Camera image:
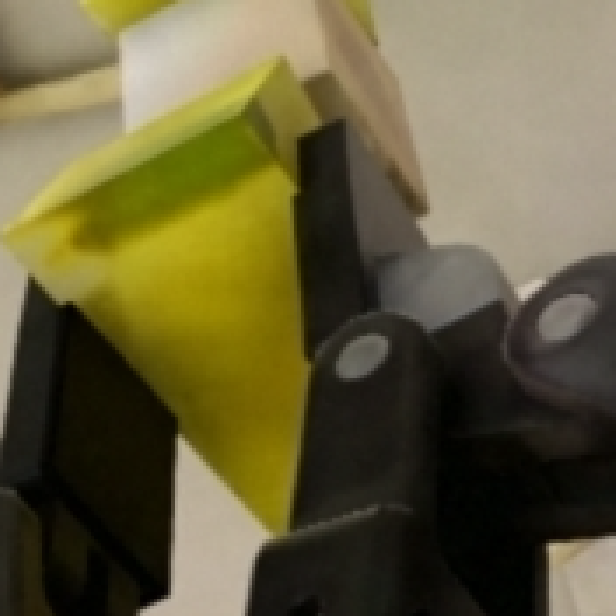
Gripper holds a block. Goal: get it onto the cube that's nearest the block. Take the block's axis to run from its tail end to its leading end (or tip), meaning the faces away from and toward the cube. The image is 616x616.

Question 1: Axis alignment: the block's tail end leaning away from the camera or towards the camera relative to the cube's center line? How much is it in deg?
27° towards
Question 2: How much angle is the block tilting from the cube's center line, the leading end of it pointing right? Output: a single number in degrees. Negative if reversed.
11
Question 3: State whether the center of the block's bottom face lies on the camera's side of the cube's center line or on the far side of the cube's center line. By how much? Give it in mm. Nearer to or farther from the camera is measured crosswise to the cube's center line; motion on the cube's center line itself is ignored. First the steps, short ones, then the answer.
Leading end at [299, 327], cube at [283, 193]
Gap along the axis ≈ 16.6 mm
Pushed straight on, it lands at [284, 233]
Its miss has a component of 39.3 px away from the camera
Scale that way ≈ 5.82 px/mm
Offset = 39.3 / 5.82 = 6.8 mm
Answer: 6.8 mm to the far side
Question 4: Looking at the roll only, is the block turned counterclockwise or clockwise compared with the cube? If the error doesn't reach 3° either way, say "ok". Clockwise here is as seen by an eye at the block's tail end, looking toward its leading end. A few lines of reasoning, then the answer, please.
Across its leading end, its midline runs from [176, 109] to [414, 532]
Matched to the cube, that would run from [176, 109] to [414, 532]
So it's rolled about 0°
Answer: ok
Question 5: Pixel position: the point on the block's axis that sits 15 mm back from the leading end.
[280, 374]
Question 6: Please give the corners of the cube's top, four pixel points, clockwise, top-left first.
[121, 171], [330, 65], [437, 214], [242, 307]
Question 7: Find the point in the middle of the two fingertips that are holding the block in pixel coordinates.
[234, 255]
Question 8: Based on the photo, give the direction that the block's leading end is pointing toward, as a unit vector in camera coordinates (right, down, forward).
[0.12, -0.30, 0.95]
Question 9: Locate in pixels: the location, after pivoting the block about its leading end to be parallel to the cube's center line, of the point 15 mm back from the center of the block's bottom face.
[313, 421]
